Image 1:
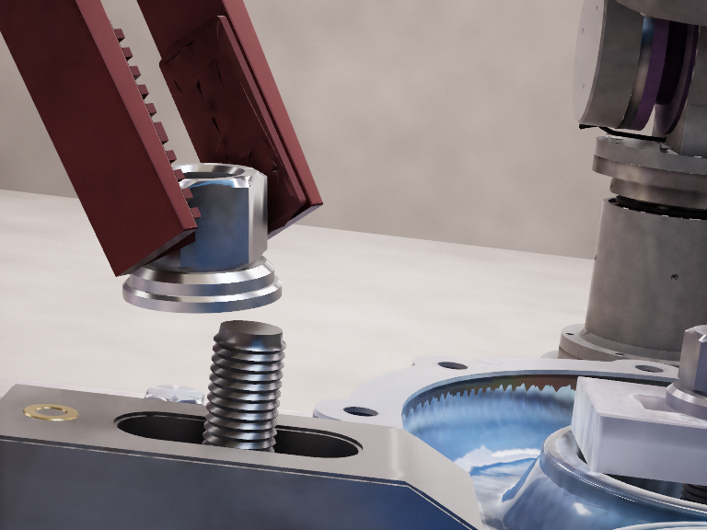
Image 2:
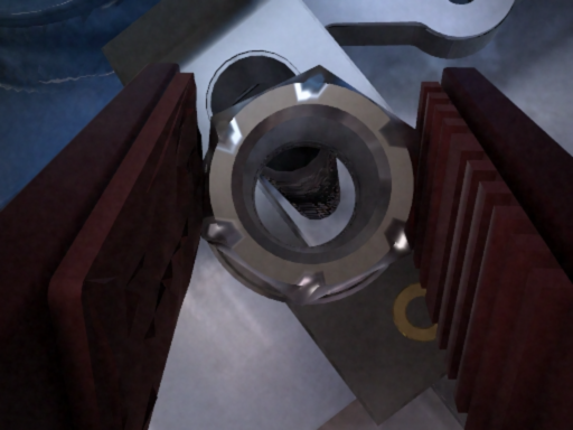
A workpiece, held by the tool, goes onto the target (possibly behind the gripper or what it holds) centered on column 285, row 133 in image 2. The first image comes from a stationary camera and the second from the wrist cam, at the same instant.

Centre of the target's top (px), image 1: [251, 327]
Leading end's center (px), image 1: [202, 294]
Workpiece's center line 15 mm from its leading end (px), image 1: [201, 221]
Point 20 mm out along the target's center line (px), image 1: [262, 229]
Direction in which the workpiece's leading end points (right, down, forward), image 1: [-0.01, 0.98, 0.21]
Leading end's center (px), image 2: [305, 196]
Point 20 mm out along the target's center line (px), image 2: [268, 98]
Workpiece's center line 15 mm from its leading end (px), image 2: [308, 189]
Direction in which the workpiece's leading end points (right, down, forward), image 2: [0.00, 0.03, 1.00]
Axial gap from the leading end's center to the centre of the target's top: 4.7 mm
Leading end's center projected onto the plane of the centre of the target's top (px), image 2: [307, 200]
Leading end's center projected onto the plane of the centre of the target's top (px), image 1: [200, 317]
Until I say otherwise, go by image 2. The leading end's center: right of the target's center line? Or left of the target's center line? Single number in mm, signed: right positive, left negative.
3.5
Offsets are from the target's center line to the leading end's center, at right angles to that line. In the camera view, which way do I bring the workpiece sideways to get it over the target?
To the left
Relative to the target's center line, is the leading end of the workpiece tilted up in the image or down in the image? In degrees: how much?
4° up
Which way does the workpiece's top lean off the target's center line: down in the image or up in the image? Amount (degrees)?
4° down
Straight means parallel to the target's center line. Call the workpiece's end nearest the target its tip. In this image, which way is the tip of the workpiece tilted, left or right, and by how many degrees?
Left, 6 degrees
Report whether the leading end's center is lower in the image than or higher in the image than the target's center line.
Lower
